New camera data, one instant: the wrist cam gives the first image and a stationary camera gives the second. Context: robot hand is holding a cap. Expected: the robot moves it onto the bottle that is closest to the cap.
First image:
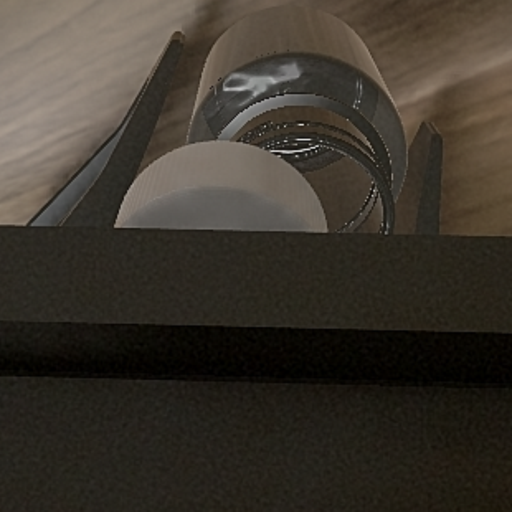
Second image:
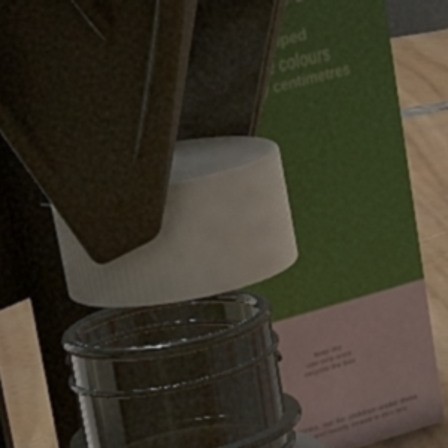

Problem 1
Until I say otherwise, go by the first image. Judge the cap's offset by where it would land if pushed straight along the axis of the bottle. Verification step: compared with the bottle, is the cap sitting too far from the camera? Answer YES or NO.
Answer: YES

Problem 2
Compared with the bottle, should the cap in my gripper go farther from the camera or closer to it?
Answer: It should go closer to the camera.
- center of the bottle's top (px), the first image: (301,221)
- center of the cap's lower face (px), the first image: (221,238)
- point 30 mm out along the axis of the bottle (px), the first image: (311,311)
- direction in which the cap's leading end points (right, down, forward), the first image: [0.07, -0.34, 0.94]
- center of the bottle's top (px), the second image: (166,317)
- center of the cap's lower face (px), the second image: (184,274)
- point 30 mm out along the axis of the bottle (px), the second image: (132,129)
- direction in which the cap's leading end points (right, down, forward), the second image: [0.15, 0.94, 0.30]
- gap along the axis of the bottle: 3 mm
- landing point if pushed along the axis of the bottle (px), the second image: (187,293)
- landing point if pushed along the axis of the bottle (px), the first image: (222,229)

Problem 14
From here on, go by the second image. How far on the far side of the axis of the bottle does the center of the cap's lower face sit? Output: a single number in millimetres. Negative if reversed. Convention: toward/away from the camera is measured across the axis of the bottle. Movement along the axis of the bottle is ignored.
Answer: 14

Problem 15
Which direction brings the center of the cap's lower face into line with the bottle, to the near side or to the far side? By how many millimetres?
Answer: near side, 14 mm
